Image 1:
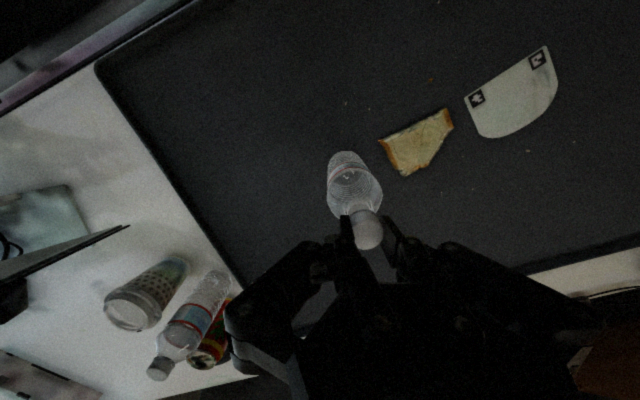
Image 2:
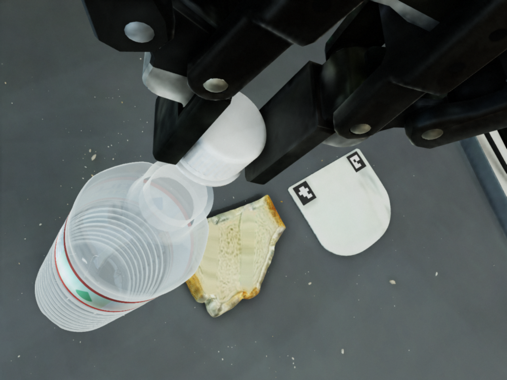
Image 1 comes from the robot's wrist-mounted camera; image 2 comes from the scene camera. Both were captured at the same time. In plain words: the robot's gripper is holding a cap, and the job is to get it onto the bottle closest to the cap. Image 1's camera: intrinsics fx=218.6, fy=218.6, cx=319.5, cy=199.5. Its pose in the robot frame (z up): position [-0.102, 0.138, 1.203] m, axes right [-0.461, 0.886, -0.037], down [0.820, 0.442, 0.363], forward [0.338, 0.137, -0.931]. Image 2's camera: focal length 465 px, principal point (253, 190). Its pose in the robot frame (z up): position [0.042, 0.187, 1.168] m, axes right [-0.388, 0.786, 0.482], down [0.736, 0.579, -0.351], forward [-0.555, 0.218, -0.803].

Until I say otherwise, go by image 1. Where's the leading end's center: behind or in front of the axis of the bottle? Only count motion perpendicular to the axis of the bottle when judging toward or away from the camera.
in front
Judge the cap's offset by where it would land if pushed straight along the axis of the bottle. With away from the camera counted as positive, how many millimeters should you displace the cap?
4.7 mm
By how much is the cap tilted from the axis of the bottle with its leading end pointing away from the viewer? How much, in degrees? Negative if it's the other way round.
0
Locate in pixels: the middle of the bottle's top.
(359, 214)
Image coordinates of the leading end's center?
(362, 224)
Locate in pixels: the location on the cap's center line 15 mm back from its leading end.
(366, 234)
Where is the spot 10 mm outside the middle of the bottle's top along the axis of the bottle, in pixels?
(361, 219)
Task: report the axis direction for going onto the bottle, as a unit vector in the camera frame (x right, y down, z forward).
[0.04, -0.36, 0.93]
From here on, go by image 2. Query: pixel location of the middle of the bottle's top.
(179, 191)
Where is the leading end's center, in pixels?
(206, 146)
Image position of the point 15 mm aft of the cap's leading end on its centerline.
(228, 124)
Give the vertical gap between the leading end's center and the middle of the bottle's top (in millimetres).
27.8 mm
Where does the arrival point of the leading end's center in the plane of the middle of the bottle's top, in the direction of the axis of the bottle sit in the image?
(175, 179)
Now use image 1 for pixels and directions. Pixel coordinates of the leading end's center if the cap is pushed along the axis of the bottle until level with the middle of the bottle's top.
(358, 210)
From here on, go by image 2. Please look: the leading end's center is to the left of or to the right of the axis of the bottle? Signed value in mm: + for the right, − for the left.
-1.8
